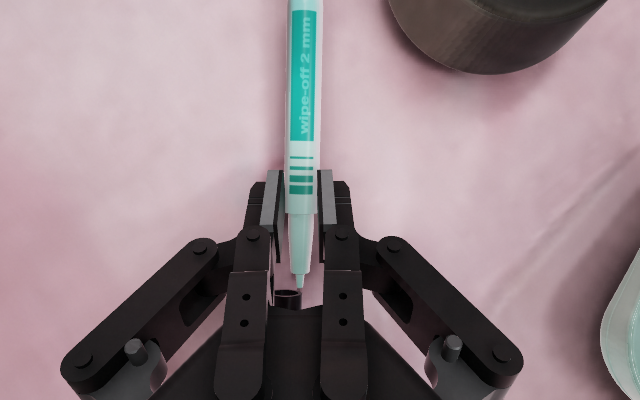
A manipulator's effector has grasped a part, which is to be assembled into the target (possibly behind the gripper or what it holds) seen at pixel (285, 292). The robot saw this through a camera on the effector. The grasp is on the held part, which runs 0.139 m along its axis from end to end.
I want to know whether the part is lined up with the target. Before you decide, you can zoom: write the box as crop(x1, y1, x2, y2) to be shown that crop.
crop(240, 220, 350, 330)
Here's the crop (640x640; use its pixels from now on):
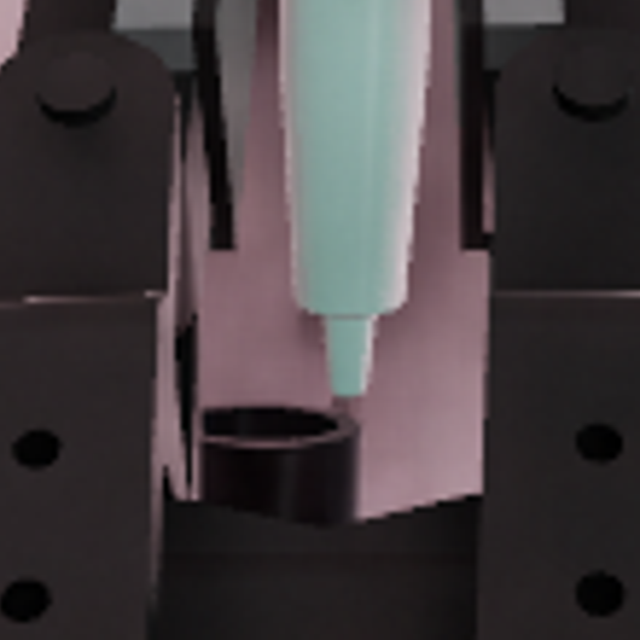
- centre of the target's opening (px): (263, 423)
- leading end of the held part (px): (347, 395)
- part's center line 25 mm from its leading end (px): (353, 97)
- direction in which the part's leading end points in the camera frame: [-0.02, 0.99, 0.11]
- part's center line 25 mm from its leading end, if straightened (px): (357, 93)
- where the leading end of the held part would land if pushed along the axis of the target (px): (347, 412)
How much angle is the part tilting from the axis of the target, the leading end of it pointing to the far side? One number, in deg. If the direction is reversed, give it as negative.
6
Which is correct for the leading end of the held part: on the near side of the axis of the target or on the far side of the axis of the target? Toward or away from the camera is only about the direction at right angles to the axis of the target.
far side
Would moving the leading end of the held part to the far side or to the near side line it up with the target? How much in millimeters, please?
near side, 4.7 mm
